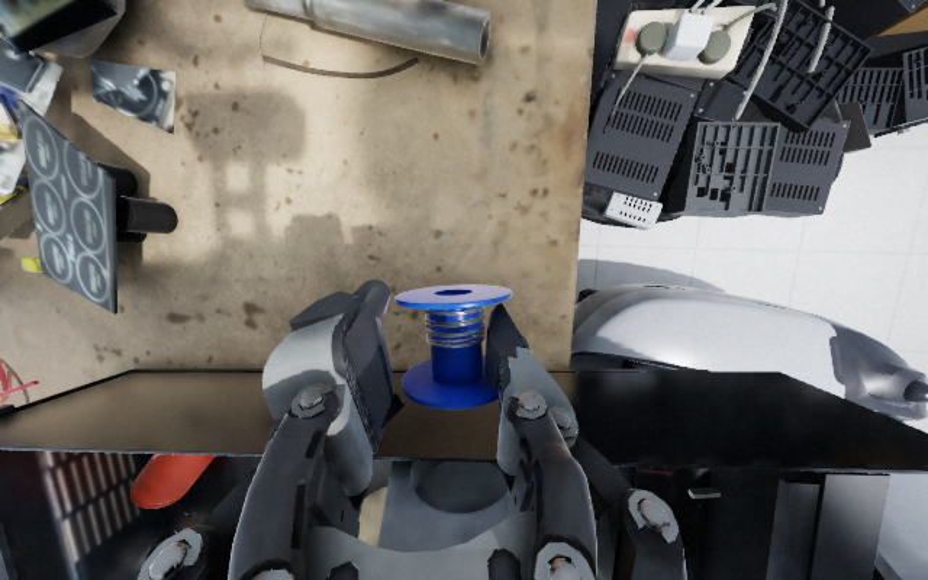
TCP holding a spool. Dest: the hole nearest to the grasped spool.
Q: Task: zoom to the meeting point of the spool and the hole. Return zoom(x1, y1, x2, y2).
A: zoom(300, 180, 700, 580)
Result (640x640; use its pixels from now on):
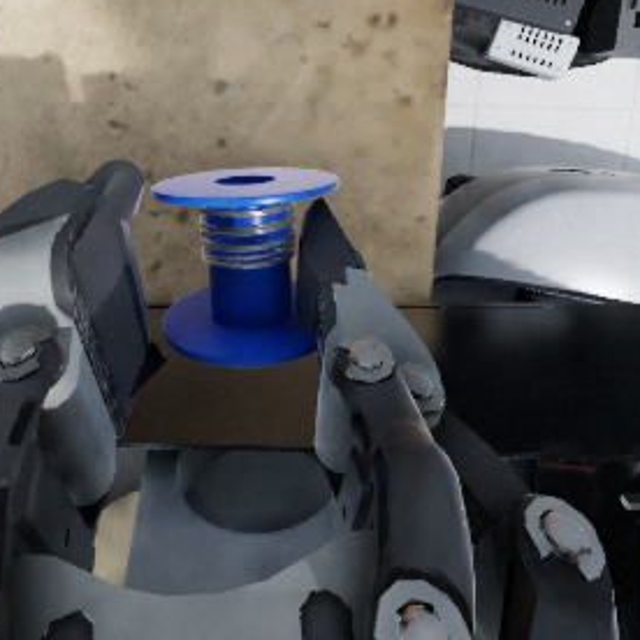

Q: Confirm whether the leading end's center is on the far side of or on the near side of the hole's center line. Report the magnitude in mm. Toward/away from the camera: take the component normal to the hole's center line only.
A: 9.1 mm to the near side

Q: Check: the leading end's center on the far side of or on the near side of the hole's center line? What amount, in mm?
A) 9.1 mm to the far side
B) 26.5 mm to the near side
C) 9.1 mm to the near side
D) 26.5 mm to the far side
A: C

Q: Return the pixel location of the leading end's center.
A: (252, 317)

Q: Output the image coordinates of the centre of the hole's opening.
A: (259, 456)

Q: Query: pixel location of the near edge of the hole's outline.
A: (263, 533)

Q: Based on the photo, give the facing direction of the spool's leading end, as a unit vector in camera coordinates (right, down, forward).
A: [0.05, 0.99, 0.15]

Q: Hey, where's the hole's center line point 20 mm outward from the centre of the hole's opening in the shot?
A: (256, 396)

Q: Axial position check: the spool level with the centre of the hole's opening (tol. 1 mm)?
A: no

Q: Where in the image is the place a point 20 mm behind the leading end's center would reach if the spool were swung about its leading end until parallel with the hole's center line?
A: (249, 246)

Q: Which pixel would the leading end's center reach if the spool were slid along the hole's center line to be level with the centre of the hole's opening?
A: (260, 481)
